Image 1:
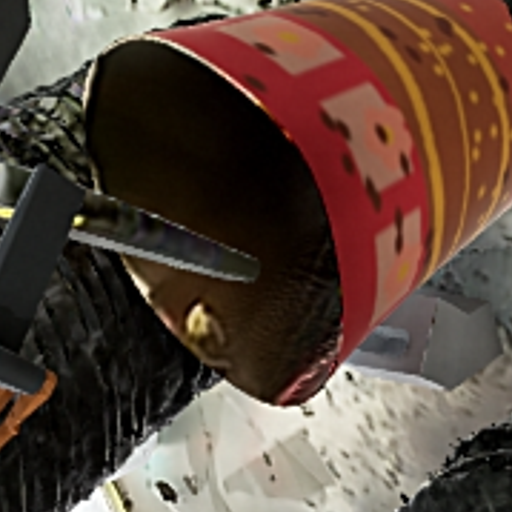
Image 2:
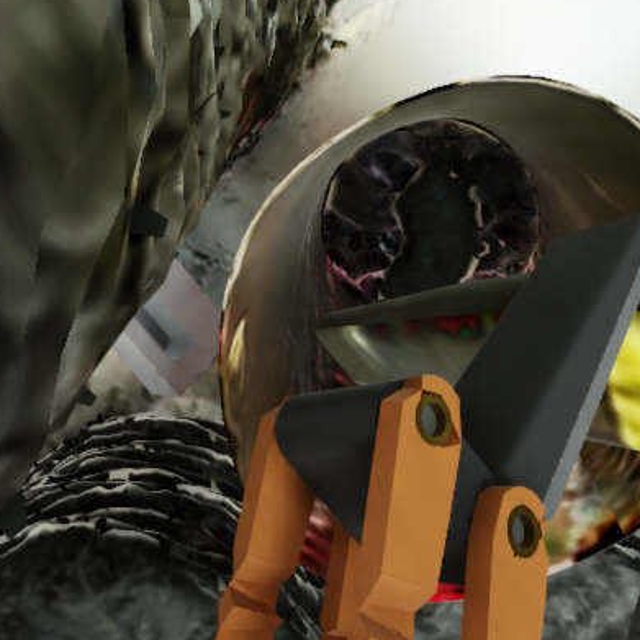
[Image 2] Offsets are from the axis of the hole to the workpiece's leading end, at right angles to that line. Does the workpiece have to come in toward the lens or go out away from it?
in
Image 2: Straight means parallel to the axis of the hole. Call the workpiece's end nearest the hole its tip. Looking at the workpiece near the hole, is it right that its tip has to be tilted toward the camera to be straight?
Yes
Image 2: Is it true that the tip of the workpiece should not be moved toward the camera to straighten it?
No
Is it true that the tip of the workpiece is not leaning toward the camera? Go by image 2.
Yes
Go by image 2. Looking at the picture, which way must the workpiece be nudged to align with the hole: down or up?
Up
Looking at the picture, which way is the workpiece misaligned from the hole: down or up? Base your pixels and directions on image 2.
Down
